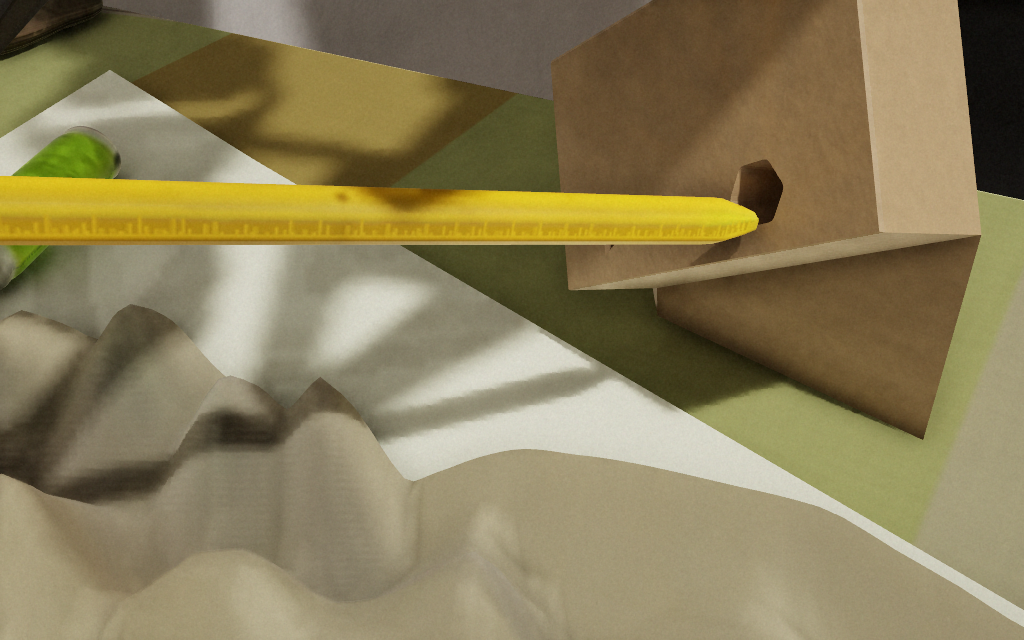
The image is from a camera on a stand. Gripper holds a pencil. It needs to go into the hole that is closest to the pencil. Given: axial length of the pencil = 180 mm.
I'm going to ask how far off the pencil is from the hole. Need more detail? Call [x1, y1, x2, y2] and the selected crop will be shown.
[610, 100, 840, 330]
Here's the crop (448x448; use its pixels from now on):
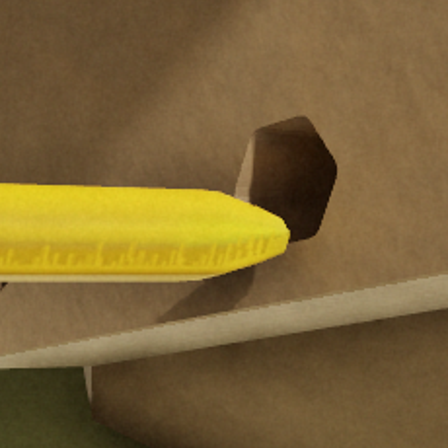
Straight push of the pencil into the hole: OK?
No. Tilt the pencil's tail end 6° nearer to the camera, pivoting on its leading end. Move the pencil 5 mm toward the top of the picture. Then push it straight in.
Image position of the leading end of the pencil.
(279, 237)
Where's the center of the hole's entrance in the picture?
(284, 182)
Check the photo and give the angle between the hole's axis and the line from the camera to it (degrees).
41°
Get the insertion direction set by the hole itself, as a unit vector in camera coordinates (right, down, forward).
[0.84, -0.04, 0.53]
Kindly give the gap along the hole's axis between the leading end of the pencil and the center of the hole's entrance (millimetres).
1 mm
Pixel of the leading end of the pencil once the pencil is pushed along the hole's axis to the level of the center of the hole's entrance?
(286, 237)
